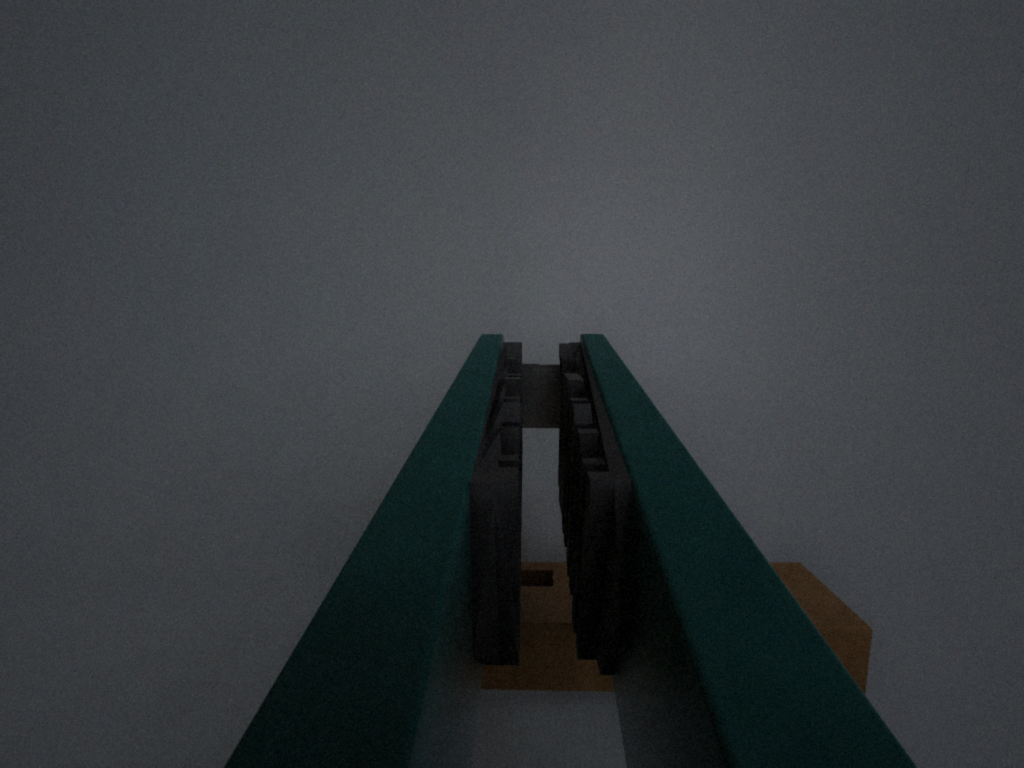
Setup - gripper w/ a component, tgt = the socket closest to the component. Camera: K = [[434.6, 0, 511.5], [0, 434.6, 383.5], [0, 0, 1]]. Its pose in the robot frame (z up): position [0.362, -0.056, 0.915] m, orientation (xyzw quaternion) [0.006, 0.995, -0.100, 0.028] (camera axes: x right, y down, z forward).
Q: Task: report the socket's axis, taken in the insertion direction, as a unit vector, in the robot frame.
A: [0.00, 0.94, -0.35]

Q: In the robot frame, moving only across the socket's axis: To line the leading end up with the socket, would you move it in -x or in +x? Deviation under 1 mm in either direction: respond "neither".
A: +x

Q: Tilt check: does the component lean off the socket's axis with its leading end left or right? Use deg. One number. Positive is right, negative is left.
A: -1

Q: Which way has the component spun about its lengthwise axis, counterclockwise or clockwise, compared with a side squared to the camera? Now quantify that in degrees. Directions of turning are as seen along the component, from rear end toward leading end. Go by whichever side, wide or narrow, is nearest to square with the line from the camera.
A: Counterclockwise, 1°

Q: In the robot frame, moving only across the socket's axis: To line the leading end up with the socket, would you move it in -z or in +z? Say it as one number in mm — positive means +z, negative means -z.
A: 2

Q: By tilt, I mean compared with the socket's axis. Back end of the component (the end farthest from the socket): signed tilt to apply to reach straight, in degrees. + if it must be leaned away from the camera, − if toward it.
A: 16°

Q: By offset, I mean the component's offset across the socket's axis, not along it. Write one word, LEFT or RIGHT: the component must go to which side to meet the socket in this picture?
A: LEFT

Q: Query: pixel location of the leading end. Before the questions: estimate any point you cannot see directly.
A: (538, 422)

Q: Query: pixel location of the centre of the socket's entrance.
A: (529, 577)

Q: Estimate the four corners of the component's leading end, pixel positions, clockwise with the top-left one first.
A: (516, 416), (560, 416), (561, 428), (516, 427)

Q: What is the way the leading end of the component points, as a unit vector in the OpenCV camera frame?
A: [0.02, 0.91, 0.42]

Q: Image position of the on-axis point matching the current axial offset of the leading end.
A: (526, 424)

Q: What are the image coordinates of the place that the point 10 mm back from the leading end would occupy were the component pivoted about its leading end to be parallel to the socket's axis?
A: (537, 372)
